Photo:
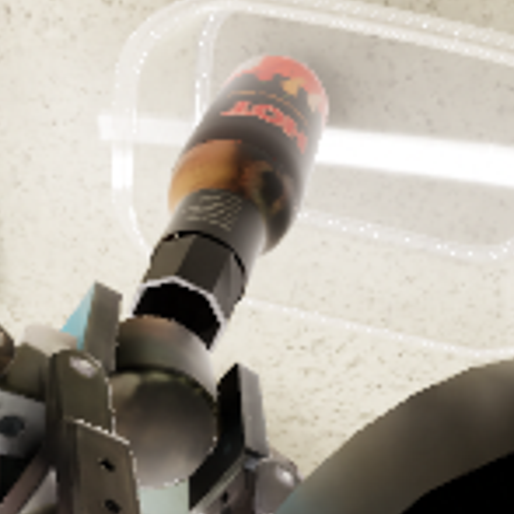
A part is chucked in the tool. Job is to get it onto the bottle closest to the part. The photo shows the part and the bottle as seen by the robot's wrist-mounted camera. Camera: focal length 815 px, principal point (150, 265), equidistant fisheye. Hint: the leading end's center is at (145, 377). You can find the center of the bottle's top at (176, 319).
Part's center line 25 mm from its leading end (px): (145, 433)
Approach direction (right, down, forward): [0.31, -0.55, 0.78]
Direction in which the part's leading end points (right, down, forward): [0.00, -0.38, 0.93]
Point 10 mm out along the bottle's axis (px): (165, 342)
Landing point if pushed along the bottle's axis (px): (176, 312)

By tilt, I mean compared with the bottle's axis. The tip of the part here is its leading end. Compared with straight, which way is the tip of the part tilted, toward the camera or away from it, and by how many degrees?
Away from the camera, 19°

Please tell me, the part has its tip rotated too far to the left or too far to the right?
Too far to the left.

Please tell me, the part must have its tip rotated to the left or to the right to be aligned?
To the right.
